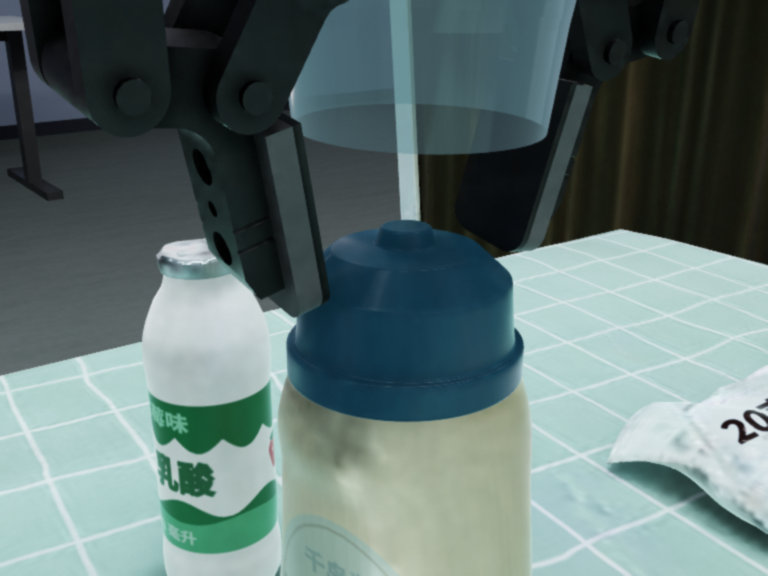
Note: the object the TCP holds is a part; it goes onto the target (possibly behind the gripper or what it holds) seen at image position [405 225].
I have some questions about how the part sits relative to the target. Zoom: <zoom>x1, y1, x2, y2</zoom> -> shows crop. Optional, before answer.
<zoom>250, 0, 600, 350</zoom>
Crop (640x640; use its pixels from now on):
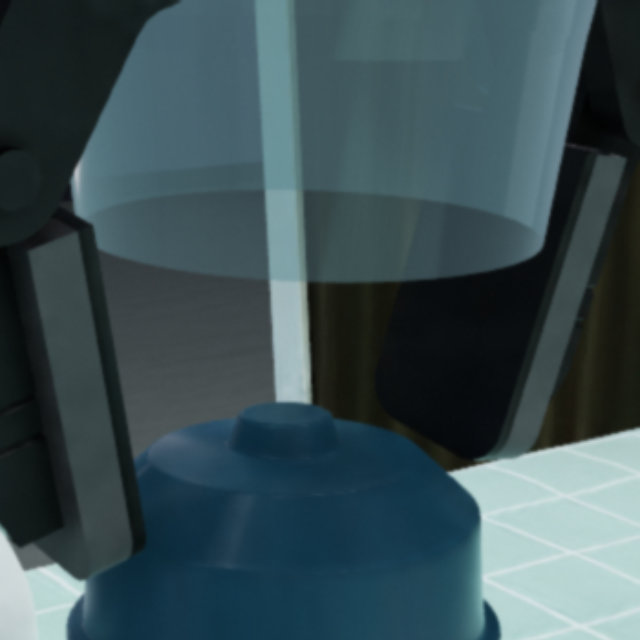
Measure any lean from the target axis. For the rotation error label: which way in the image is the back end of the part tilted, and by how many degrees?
Right, 2°
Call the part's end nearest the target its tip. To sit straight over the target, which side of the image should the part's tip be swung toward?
Right
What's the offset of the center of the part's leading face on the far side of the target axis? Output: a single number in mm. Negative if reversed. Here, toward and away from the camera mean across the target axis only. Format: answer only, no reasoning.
-0.5
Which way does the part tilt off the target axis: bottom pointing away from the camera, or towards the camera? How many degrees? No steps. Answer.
2° away
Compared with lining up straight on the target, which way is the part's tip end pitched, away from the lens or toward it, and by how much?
Away from the lens, 2°
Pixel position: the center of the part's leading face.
(309, 230)
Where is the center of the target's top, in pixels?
(283, 412)
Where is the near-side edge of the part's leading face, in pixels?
(310, 283)
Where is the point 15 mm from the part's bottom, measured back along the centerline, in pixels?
(314, 80)
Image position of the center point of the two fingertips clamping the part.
(269, 486)
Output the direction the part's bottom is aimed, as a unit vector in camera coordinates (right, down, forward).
[-0.02, 0.93, 0.37]
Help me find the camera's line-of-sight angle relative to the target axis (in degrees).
75
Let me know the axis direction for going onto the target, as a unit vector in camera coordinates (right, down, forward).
[0.01, 0.94, 0.33]
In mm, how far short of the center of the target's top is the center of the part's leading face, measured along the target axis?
19.6 mm
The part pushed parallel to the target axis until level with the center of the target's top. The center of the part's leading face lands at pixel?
(308, 414)
